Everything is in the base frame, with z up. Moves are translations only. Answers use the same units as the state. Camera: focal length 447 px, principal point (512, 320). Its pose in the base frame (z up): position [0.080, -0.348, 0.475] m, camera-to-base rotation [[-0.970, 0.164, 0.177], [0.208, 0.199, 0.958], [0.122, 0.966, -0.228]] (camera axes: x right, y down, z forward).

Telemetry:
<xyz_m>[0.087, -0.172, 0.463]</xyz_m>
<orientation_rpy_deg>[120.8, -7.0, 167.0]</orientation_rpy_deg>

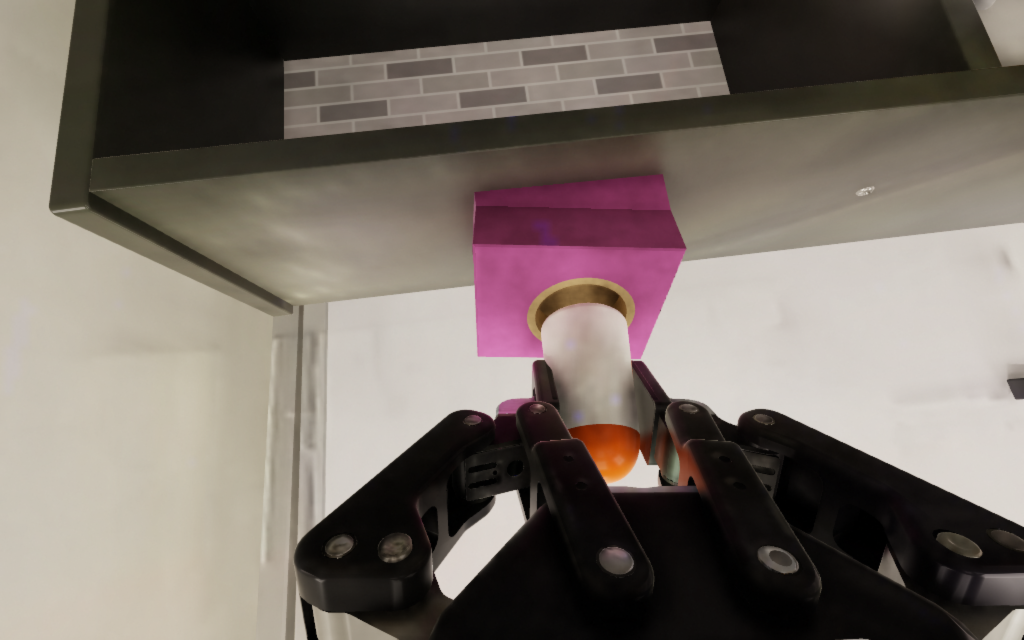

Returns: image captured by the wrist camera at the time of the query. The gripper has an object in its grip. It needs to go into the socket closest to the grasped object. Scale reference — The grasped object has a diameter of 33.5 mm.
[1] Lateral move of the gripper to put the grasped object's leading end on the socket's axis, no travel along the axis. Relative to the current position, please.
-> [0.000, 0.000, 0.000]
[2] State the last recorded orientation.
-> [120.8, -7.0, 167.0]
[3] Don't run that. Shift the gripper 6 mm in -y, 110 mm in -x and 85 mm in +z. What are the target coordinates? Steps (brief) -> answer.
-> Now at [0.087, -0.172, 0.463]
Move by [-0.110, -0.006, 0.085]
x: 0.087 - 0.110 = -0.023
y: -0.172 - 0.006 = -0.178
z: 0.463 + 0.085 = 0.548
So: [-0.023, -0.178, 0.548]
